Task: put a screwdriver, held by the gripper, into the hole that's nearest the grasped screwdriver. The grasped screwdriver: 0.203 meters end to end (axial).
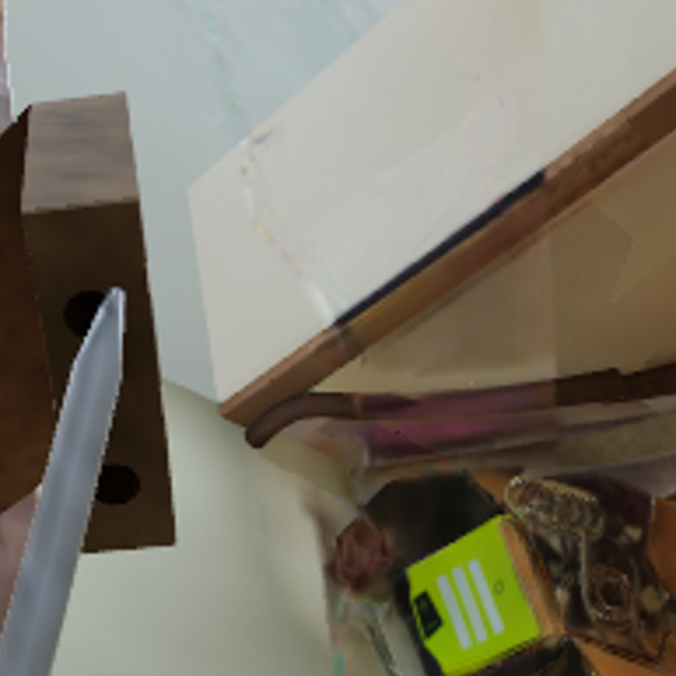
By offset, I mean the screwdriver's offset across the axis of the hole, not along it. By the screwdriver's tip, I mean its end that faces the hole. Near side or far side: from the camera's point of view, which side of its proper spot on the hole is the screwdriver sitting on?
Near side
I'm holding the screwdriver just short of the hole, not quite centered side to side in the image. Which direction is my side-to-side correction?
Leftward.
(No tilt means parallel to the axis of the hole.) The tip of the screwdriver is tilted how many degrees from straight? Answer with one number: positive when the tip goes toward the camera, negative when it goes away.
+18°
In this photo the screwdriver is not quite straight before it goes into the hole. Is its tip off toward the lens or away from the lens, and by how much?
Toward the lens, 18°
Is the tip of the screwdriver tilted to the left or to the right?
The tip is tilted to the right.
